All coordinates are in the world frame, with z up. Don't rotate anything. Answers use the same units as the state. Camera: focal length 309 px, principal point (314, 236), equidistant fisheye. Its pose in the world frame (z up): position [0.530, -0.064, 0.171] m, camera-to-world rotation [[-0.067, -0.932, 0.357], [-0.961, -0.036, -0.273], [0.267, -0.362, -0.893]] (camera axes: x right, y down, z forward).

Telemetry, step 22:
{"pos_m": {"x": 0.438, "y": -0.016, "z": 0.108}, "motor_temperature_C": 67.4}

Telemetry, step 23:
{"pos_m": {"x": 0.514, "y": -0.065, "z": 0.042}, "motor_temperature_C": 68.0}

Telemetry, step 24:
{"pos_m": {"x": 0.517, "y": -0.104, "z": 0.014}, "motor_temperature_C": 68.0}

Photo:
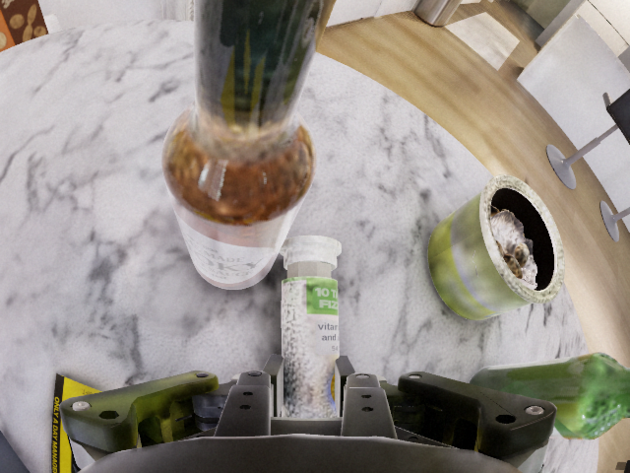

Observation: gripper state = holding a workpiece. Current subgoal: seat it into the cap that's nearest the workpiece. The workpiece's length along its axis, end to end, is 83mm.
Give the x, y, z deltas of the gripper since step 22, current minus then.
{"x": 0.079, "y": -0.088, "z": -0.094}
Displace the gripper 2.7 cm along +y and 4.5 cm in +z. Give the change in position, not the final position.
{"x": 0.000, "y": 0.027, "z": 0.045}
